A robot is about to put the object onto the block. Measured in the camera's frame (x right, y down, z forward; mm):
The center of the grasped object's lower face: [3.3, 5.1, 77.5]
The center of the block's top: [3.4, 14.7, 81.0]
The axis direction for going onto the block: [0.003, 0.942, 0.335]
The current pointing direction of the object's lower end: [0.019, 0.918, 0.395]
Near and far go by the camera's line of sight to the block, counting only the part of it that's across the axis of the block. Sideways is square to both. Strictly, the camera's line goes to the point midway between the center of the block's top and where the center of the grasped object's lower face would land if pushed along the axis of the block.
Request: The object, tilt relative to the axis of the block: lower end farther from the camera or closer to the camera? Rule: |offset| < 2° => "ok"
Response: farther

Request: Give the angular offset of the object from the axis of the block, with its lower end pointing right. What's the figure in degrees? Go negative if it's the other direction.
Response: 0.7

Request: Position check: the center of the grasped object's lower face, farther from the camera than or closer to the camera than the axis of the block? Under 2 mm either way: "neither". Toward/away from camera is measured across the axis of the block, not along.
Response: neither
